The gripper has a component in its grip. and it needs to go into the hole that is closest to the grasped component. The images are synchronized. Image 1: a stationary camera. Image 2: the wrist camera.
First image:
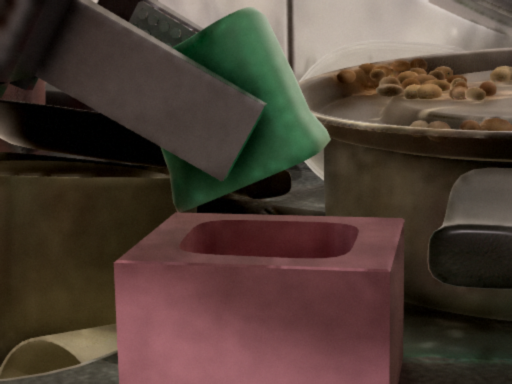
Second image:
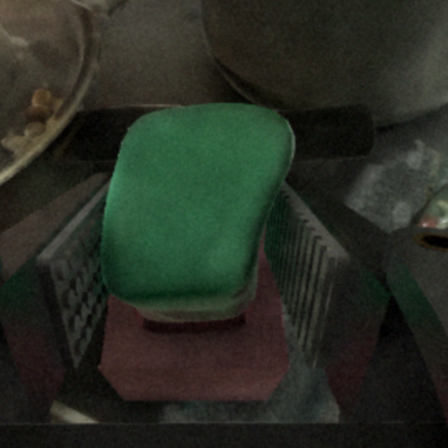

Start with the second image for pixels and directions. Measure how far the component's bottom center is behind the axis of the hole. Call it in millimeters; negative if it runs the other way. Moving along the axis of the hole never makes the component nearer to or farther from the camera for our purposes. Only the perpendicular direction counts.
-4
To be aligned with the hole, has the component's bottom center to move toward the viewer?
no
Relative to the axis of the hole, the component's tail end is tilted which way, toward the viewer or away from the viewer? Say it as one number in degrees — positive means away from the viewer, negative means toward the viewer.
-24
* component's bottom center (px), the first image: [253, 175]
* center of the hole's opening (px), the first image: [269, 237]
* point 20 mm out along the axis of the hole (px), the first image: [268, 170]
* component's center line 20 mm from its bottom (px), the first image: [225, 112]
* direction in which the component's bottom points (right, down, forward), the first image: [0.41, 0.91, 0.11]
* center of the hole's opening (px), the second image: [194, 270]
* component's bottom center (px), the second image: [195, 249]
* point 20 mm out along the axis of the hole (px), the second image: [194, 236]
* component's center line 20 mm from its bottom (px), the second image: [195, 232]
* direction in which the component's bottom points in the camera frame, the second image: [0.00, 0.09, 1.00]
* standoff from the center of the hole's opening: 19 mm
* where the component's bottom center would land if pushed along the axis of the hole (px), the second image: [196, 280]
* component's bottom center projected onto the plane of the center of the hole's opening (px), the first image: [255, 237]
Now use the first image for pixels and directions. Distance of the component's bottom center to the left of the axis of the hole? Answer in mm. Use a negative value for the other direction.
4
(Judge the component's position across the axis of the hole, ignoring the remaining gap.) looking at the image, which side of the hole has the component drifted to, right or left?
left
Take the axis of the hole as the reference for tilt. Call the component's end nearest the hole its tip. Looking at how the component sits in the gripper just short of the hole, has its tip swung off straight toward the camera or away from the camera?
Its tip has swung 5° toward the camera.
